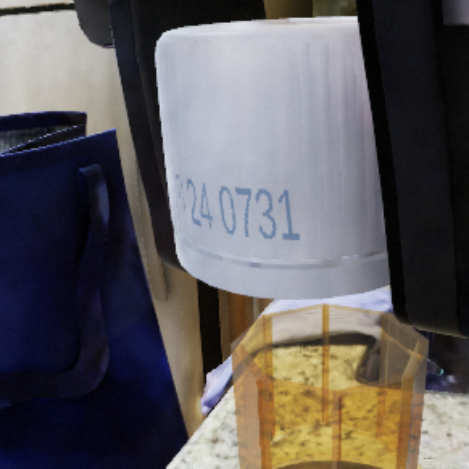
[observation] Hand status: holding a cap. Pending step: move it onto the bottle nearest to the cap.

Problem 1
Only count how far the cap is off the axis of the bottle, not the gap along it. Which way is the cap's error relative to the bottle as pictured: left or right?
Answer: Left

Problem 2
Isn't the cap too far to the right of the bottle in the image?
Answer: No

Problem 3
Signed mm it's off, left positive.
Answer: 2.8 mm

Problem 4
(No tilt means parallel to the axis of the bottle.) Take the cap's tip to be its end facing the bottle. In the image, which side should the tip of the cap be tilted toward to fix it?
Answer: Left

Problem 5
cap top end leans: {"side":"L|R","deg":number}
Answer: {"side":"L","deg":3}

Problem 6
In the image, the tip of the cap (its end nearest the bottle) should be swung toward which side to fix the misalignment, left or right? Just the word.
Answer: left

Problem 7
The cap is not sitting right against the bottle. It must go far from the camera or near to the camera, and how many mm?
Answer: Far from the camera, by 3.6 mm.

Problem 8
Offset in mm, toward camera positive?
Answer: 3.6 mm

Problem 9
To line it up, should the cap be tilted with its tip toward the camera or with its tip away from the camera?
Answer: Tilt it 4° with its tip toward the camera.

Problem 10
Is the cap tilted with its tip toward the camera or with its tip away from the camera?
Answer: It's tilted 4° with its tip away from the camera.
